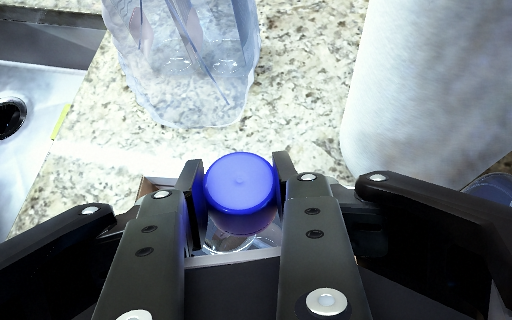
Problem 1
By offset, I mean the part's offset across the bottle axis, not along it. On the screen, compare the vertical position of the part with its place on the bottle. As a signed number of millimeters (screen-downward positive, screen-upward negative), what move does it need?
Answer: +1.9 mm
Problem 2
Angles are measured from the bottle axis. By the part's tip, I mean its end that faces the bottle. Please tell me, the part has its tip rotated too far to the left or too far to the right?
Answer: Too far to the left.
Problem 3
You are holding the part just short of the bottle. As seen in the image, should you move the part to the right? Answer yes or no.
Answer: No
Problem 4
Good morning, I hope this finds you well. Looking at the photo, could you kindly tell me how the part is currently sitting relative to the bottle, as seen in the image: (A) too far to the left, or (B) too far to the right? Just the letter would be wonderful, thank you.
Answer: B
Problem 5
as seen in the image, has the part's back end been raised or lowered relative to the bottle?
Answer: it's been raised.
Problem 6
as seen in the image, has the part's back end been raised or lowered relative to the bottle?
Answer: it's been raised.
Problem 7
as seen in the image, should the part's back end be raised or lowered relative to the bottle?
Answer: it should be lowered.
